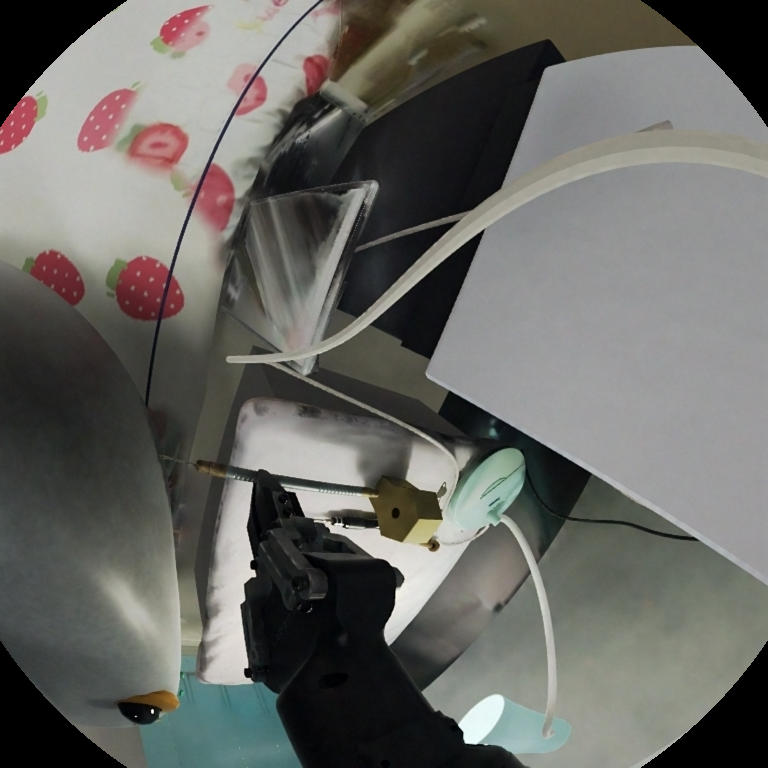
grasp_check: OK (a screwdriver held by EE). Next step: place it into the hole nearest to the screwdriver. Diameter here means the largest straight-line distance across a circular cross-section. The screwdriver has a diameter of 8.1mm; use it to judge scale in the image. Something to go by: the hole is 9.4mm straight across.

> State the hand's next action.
Swing the screwdriver's back end 2.6° toward the top of the picture, pivoting on its leading end. Move the screwdriver 14.7 mm toward the bottom of the picture and 4.0 mm nearer to the camera. Then push it straight in.
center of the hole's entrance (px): (395, 513)
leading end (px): (377, 493)
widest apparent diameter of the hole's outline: 11 px
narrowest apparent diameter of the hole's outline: 8 px
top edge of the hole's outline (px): (396, 507)
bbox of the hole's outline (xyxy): [391, 507, 399, 518]
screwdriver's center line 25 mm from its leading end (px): (351, 490)
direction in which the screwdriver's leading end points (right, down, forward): [0.75, 0.28, 0.60]
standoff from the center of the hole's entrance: 19.0 mm
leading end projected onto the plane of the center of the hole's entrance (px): (394, 495)
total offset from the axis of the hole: 15.3 mm
